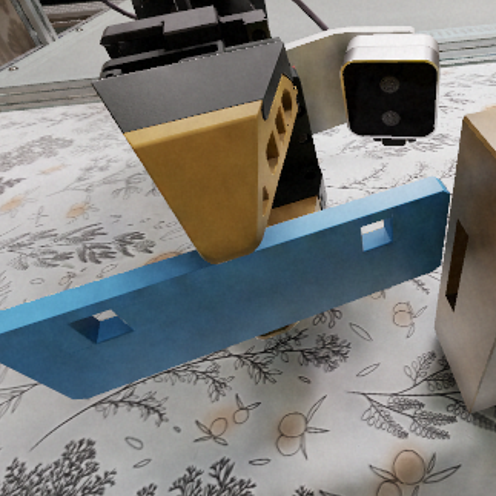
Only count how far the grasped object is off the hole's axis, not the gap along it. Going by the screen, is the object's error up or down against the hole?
The error is up on the screen.

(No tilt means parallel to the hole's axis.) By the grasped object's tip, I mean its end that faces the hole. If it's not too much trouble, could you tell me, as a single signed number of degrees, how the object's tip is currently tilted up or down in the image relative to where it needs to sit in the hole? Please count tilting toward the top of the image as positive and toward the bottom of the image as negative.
+5°

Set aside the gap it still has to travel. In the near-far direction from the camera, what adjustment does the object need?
Move it farther from the camera.

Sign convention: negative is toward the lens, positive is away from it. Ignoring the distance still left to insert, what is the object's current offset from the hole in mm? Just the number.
-9.4

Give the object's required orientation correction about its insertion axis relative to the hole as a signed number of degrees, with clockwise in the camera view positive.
-4°

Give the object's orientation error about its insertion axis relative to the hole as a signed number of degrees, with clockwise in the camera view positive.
4°

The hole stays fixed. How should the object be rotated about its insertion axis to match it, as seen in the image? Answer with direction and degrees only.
counterclockwise 4 degrees
